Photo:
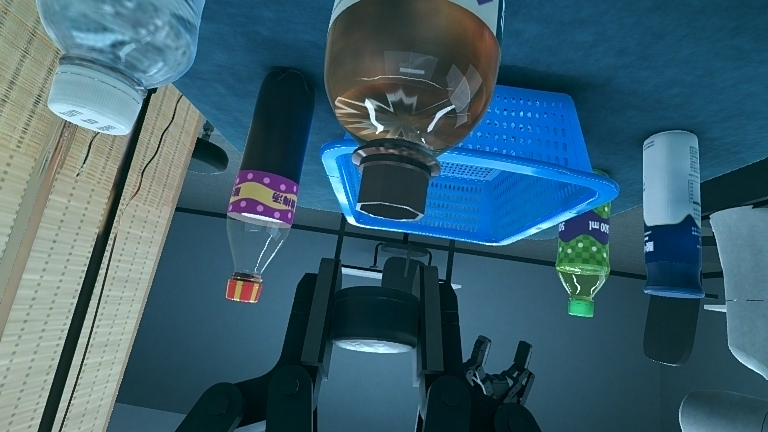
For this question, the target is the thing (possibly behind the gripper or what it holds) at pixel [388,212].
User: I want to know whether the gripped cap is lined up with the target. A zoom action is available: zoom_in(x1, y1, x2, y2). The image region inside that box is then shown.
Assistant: zoom_in(310, 170, 510, 370)
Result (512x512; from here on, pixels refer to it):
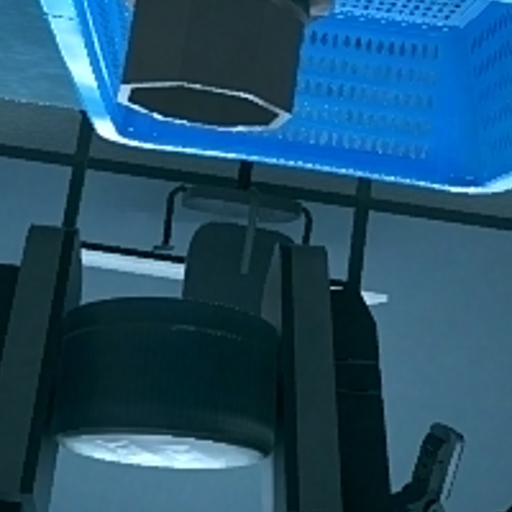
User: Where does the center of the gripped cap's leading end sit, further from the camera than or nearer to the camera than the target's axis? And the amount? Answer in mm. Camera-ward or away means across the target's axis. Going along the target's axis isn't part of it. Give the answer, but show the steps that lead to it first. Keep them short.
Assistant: Leading end at [170, 329], target at [201, 107]
Gap along the axis ≈ 29.6 mm
Pushed straight on, it lands at [202, 123]
Its miss has a component of 15.0 px further from the camera
Scale that way ≈ 1.59 px/mm
Offset = 15.0 / 1.59 = 9.4 mm
Answer: Further, 9.4 mm
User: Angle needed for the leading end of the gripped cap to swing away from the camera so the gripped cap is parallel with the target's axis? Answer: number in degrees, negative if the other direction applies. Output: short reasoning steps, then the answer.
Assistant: If it were straight, the gripped cap would be seen about 90° from end-on
It's seen about 75° from end-on
Its tail end leans 90 - 75 = 15° nearer to the camera, so its leading end points further from the camera
Answer: -15
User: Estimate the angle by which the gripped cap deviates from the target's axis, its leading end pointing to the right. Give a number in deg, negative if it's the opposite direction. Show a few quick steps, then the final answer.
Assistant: Leading end at [170, 329]
10 mm back along its center line: [165, 402]
If it were straight, that would be at [159, 403]
The difference has a component of 5.4 px to the right
At about 7.4 px/mm, that's 5.4 / 7.4 = 0.7 mm
Its tail end leans asin(0.7 / 10) = 4° that way, so its leading end points to the left
Answer: -4
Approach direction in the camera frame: [0.15, -0.96, 0.22]
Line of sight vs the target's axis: 77°
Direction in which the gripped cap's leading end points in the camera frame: [0.07, -0.88, 0.47]
